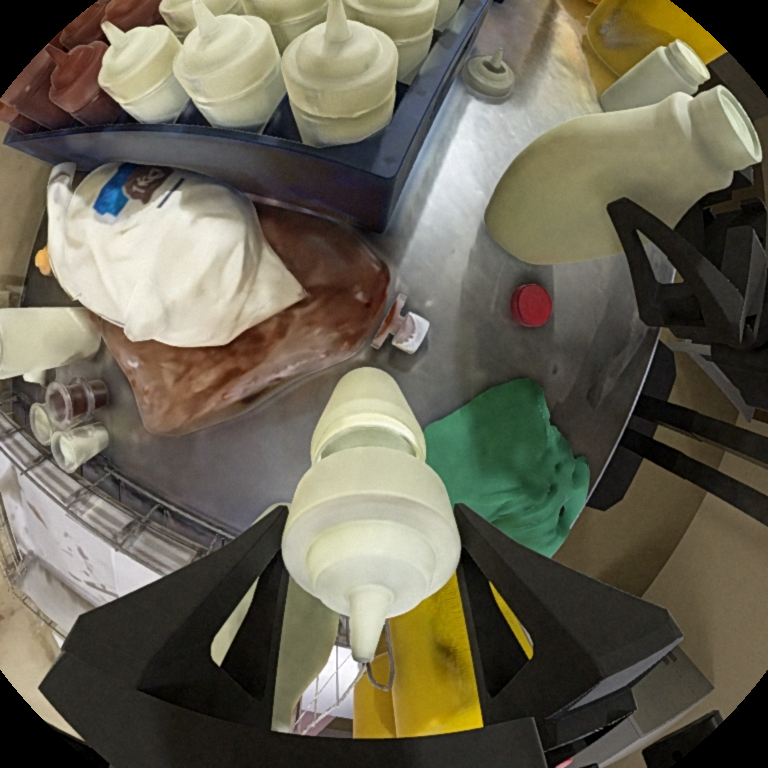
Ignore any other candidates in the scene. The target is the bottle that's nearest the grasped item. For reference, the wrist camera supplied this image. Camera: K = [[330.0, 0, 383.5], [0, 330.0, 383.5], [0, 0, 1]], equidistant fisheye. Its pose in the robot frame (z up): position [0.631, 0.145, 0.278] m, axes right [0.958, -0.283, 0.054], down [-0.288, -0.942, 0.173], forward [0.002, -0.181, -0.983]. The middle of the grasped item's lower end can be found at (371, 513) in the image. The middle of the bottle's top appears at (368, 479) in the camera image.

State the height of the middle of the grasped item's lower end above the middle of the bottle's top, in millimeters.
27

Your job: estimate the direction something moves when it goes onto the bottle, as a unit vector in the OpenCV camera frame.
[-0.05, -0.17, 0.98]

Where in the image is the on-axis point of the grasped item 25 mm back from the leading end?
(371, 567)

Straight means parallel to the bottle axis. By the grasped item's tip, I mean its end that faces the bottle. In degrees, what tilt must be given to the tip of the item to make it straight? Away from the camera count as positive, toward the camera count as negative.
+7°

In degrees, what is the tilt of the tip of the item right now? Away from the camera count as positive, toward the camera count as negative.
-7°

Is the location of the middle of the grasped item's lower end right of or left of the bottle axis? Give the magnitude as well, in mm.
0 mm

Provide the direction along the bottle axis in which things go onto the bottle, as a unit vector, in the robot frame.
[0.00, 0.00, -1.00]

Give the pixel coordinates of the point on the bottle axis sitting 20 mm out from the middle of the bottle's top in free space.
(369, 503)

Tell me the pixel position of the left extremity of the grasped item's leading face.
(294, 512)

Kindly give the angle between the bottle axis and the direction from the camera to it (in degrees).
26

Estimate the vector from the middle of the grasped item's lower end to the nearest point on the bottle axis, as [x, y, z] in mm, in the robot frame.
[-0.4, 0.3, 0.0]

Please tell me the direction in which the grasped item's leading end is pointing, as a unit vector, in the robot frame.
[0.06, 0.11, -0.99]

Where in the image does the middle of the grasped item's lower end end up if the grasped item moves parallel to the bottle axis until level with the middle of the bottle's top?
(370, 479)

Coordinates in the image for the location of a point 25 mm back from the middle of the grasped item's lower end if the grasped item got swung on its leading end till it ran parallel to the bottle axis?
(373, 559)

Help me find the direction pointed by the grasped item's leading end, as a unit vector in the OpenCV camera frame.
[-0.03, -0.30, 0.95]
